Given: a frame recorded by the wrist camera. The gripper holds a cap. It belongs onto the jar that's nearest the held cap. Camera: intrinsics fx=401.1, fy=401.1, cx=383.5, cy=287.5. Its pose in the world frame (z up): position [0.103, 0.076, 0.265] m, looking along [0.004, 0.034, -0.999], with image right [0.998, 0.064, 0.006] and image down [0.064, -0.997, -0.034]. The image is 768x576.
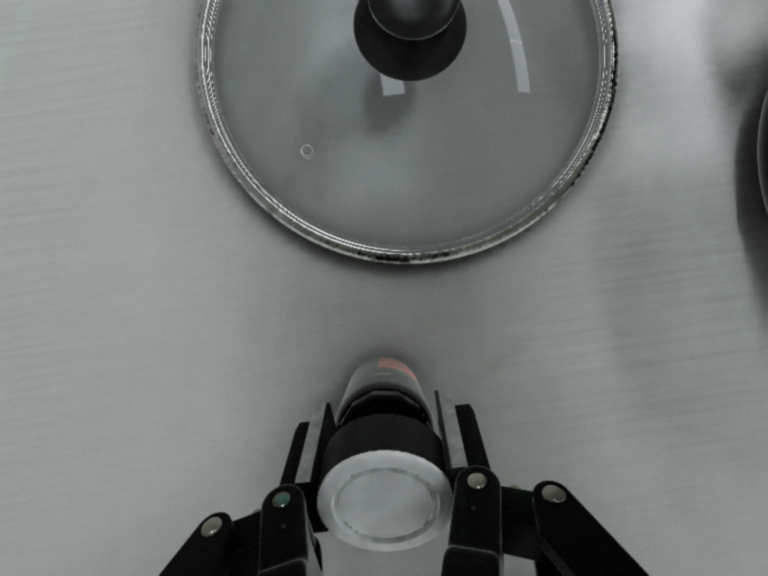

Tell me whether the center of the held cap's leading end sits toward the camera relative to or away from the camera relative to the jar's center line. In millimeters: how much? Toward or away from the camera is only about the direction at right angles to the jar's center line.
Away, 1.7 mm
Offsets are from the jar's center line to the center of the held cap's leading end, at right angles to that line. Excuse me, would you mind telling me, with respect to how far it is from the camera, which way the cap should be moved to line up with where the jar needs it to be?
Nearer the camera
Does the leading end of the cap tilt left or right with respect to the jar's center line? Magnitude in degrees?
Right, 1 deg
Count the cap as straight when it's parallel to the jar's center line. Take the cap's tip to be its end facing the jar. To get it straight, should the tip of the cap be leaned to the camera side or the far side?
Lean it 25° to the far side.
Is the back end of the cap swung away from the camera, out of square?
Yes
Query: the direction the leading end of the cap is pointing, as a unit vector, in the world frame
[-0.02, 0.43, -0.90]
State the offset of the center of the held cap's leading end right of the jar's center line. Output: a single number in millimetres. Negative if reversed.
0.1
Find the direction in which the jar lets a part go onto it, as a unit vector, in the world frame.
[0.00, 0.00, -1.00]
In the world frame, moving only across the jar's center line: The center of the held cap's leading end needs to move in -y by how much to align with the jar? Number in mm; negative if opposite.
-1.7
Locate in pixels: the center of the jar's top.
[384, 441]
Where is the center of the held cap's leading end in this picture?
[385, 462]
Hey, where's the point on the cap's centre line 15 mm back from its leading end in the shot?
[385, 501]
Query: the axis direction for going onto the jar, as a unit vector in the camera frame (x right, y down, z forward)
[-0.01, 0.03, 1.00]
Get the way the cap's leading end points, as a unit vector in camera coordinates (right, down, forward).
[0.00, -0.40, 0.92]
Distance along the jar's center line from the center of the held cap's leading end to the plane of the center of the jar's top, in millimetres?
14.6 mm
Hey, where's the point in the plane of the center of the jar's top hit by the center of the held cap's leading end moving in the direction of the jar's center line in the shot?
[385, 446]
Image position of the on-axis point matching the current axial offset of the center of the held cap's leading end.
[385, 457]
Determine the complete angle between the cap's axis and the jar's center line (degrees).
25 deg
